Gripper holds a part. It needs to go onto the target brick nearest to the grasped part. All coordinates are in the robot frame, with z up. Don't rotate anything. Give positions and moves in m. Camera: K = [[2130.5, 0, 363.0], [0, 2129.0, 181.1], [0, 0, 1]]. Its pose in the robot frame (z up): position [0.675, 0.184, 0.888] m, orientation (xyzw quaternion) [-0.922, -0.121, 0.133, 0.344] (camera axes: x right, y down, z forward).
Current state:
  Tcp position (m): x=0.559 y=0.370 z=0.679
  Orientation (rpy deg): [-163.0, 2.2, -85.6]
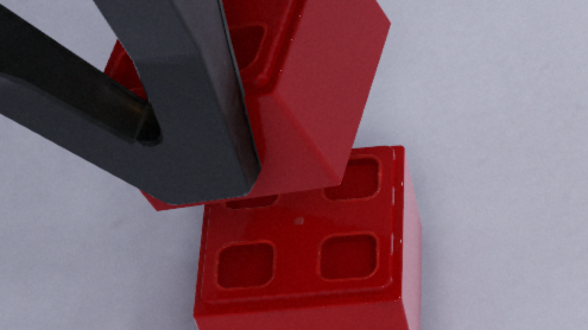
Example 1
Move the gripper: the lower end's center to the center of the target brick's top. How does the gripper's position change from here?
x=0.000 y=-0.002 z=-0.021

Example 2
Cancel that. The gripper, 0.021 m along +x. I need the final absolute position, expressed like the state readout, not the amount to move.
x=0.580 y=0.370 z=0.679

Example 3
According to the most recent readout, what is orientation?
[-163.0, 2.2, -85.6]
